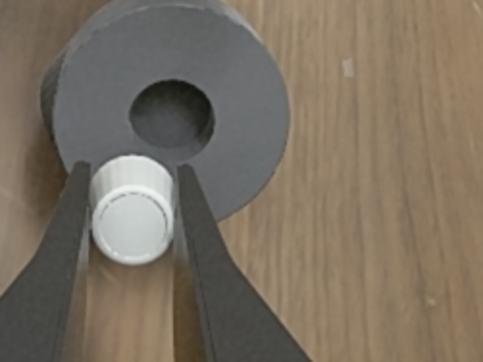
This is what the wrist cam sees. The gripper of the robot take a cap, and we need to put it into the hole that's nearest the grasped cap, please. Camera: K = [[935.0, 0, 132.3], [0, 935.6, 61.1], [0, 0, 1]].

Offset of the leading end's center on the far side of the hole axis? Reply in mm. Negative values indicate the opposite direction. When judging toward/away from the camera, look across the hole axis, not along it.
3

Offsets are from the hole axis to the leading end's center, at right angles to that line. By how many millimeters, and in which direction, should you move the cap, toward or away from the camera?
3 mm toward the camera

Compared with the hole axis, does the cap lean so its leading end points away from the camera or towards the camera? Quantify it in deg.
away, 5°

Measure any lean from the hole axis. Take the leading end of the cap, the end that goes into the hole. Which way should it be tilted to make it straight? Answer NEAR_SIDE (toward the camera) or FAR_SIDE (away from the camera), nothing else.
NEAR_SIDE

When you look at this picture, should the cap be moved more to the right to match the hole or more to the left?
right

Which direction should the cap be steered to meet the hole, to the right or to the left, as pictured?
It should be steered to the right.

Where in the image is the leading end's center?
(132, 198)

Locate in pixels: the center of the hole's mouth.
(171, 121)

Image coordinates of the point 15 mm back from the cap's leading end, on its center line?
(132, 222)

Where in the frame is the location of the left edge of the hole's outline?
(128, 126)

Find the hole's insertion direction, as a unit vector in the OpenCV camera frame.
[-0.02, -0.23, 0.97]

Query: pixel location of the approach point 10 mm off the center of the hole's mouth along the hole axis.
(174, 135)

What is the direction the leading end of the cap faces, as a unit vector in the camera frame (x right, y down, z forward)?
[-0.01, -0.14, 0.99]

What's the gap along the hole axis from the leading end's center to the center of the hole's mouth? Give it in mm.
35 mm

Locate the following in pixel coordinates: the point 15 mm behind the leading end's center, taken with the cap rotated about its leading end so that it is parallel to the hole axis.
(133, 229)

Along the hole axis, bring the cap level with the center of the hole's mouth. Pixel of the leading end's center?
(129, 141)
